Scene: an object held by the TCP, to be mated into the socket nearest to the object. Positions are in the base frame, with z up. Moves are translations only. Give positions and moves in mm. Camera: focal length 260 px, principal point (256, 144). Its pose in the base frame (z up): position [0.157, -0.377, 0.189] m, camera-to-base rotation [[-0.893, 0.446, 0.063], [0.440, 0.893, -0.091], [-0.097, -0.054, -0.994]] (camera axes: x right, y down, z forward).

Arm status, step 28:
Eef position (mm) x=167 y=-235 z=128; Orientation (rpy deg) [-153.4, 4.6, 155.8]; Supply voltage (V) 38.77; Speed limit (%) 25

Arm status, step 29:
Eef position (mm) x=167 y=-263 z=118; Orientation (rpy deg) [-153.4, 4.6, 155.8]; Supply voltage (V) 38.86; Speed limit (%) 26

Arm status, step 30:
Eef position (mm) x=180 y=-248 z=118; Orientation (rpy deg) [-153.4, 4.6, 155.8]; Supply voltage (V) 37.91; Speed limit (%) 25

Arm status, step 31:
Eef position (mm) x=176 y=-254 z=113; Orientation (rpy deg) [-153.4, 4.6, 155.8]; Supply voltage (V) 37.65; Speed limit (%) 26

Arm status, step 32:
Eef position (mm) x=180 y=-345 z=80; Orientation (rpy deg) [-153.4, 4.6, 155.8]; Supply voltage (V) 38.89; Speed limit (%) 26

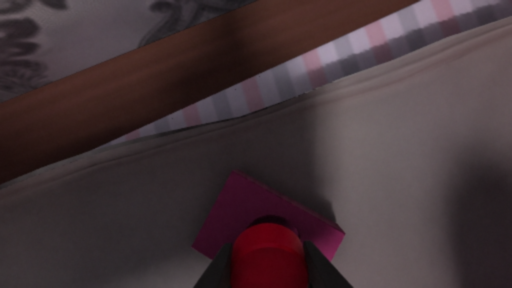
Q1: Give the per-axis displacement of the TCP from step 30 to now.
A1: x=0 y=-97 z=-38

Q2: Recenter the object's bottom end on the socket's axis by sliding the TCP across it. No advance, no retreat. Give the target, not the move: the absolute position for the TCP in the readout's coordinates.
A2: x=182 y=-339 z=80
